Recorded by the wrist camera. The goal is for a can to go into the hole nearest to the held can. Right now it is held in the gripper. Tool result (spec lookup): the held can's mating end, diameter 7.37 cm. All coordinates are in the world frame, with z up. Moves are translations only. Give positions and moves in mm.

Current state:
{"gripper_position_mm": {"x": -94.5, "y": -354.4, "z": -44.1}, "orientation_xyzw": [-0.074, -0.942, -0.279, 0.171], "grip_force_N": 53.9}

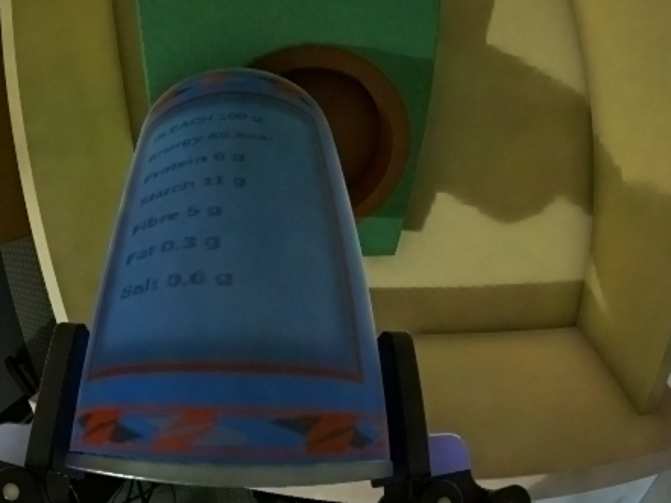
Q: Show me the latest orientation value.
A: [-0.074, -0.942, -0.279, 0.171]
